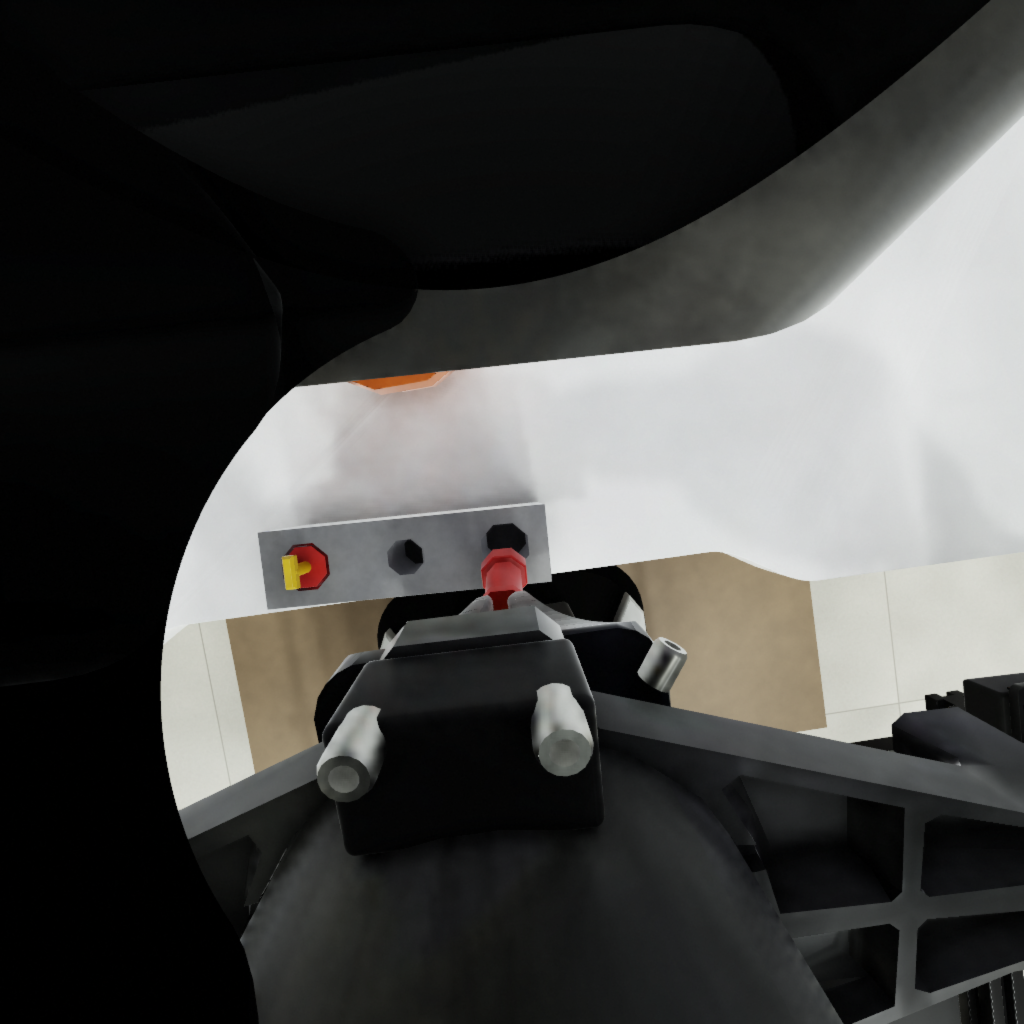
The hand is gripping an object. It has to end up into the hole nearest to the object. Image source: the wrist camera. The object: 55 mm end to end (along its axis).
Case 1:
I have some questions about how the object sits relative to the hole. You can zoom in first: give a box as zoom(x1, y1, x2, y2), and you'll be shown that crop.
zoom(430, 470, 590, 630)
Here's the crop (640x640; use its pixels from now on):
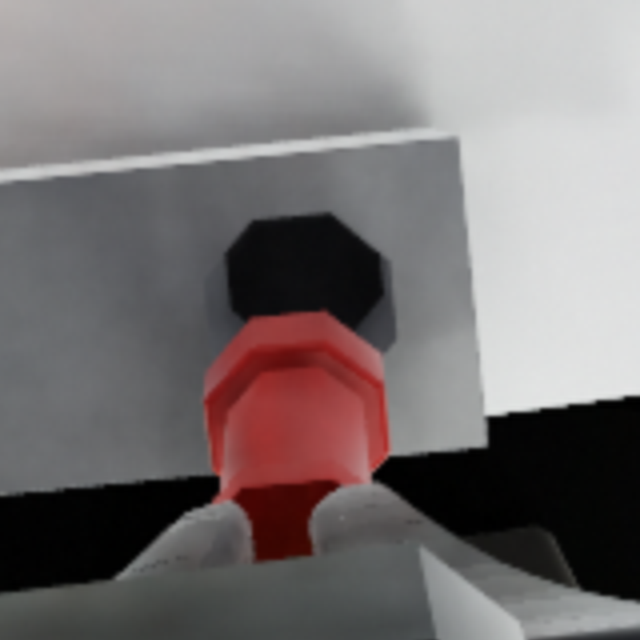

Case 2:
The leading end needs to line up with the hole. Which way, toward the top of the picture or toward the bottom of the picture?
up

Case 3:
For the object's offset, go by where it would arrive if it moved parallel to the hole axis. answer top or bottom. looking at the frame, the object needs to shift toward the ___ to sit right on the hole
top

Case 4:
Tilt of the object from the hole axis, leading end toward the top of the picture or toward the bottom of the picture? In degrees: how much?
up, 13 degrees

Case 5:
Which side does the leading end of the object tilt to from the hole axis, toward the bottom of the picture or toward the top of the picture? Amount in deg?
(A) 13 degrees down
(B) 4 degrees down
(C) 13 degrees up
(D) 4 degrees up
C
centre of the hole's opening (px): [300, 309]
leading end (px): [297, 391]
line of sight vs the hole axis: 8 degrees
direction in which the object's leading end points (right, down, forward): [-0.02, -0.28, 0.96]

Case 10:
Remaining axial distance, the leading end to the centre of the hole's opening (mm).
Hard to tell when looking along the axis: about 0 to 19 mm. A side view would help.
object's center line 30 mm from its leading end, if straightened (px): [292, 453]
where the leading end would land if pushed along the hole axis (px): [298, 378]
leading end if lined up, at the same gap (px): [299, 319]
